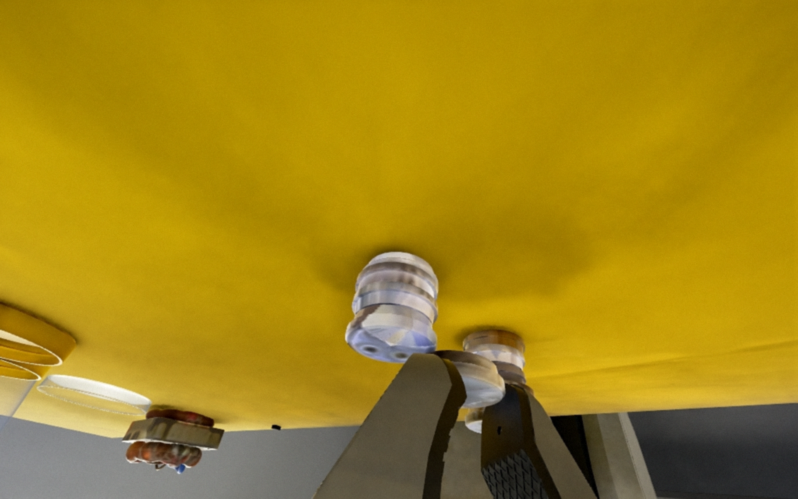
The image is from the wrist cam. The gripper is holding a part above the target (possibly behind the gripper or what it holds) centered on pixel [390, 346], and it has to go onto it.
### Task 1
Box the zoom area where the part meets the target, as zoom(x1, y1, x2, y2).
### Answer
zoom(240, 89, 650, 499)
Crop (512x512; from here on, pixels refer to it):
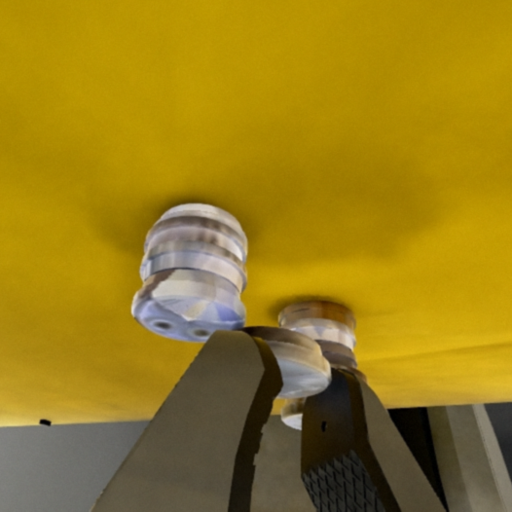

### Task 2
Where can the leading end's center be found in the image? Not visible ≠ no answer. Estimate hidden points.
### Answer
(267, 349)

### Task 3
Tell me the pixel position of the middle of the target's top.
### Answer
(187, 321)

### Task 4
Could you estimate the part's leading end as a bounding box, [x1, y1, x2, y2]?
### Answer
[215, 325, 322, 368]

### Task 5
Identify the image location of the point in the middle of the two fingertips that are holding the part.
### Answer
(267, 349)

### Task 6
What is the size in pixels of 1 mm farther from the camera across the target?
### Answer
1.9

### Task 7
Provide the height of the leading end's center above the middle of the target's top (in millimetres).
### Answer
3 mm

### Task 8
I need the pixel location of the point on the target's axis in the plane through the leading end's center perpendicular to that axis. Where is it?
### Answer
(185, 333)

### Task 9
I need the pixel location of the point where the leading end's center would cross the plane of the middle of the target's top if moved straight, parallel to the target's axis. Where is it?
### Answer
(267, 337)

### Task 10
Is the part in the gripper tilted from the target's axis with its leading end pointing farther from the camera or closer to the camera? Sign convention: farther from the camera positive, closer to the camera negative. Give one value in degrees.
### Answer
+1

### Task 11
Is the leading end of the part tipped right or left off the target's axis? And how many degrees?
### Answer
0 deg

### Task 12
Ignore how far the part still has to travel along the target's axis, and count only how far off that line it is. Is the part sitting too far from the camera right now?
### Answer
Yes

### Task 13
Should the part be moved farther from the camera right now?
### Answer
No
